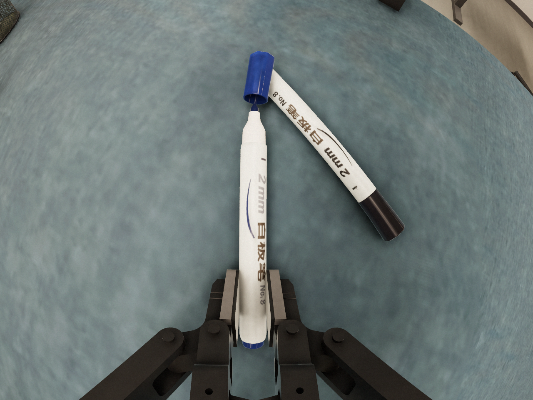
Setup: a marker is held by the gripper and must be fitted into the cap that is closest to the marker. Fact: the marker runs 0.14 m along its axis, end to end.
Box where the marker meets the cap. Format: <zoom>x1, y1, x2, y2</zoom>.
<zoom>190, 70, 290, 170</zoom>
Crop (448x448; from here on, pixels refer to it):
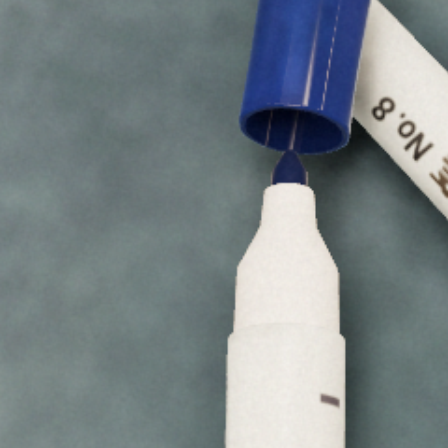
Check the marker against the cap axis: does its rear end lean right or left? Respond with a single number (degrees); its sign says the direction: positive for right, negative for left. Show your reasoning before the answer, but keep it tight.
Leading end at [289, 152]
30 mm back along its center line: [285, 370]
If it were straight, that would be at [256, 368]
The difference has a component of 28.9 px right
At about 8.05 px/mm, that's 28.9 / 8.05 = 3.6 mm
Its rear end leans asin(3.6 / 30) = 7° that way, so its leading end points left
Final answer: 7
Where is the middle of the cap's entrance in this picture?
[293, 131]
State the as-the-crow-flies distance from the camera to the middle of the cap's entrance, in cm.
15.6 cm
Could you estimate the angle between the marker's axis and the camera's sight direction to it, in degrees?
64 degrees
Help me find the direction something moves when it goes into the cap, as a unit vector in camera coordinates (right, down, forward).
[0.13, -0.99, 0.07]
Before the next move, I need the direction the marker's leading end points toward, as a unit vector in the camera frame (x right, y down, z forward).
[0.00, -1.00, 0.08]
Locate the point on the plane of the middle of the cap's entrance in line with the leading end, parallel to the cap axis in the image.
[293, 132]
